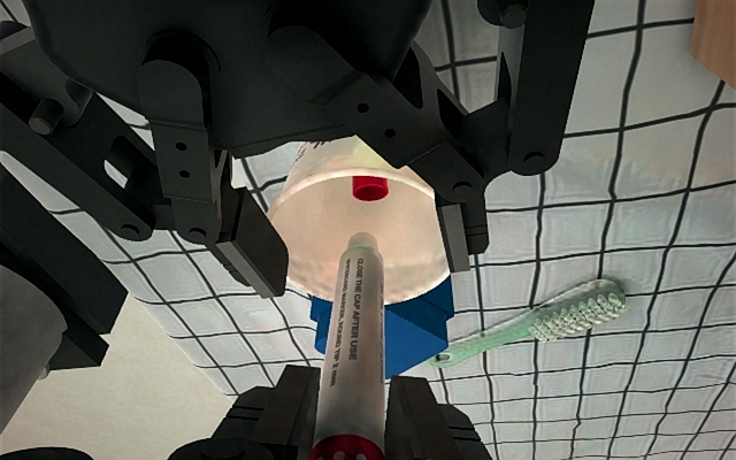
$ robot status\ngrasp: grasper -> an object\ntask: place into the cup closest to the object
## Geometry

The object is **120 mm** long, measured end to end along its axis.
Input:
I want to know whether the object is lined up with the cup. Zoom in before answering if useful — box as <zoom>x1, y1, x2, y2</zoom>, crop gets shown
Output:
<zoom>150, 70, 510, 430</zoom>
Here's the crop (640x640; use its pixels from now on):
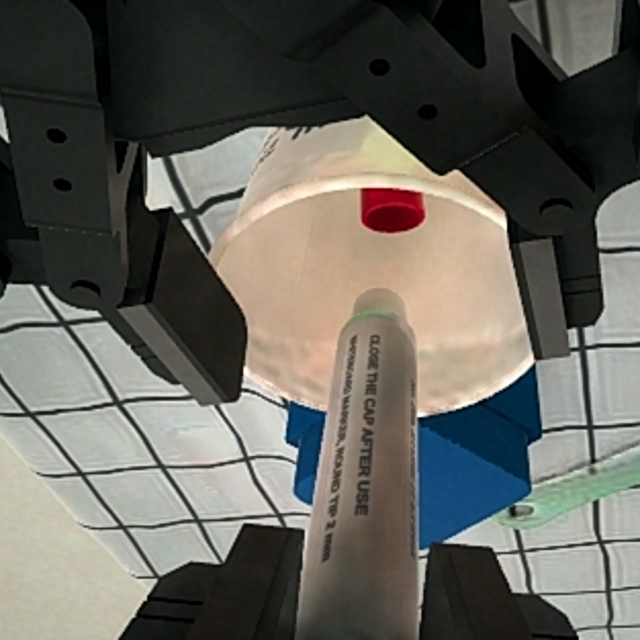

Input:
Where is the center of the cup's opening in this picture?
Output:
(379, 315)

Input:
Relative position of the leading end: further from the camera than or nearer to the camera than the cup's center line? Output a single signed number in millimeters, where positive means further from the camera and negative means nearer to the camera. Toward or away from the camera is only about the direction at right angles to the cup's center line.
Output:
-5

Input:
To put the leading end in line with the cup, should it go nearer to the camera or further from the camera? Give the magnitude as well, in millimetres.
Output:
5 mm further

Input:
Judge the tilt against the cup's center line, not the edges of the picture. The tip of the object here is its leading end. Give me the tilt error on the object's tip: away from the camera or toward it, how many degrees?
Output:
Away from the camera, 20.4°

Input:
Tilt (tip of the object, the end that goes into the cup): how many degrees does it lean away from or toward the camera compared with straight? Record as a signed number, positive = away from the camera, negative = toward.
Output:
20.4°

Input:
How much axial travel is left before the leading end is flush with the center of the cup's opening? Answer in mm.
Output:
3 mm

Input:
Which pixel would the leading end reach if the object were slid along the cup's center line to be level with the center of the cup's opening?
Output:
(380, 300)

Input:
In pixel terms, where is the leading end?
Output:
(379, 311)

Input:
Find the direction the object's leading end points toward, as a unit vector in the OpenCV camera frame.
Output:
[0.03, -0.43, 0.90]
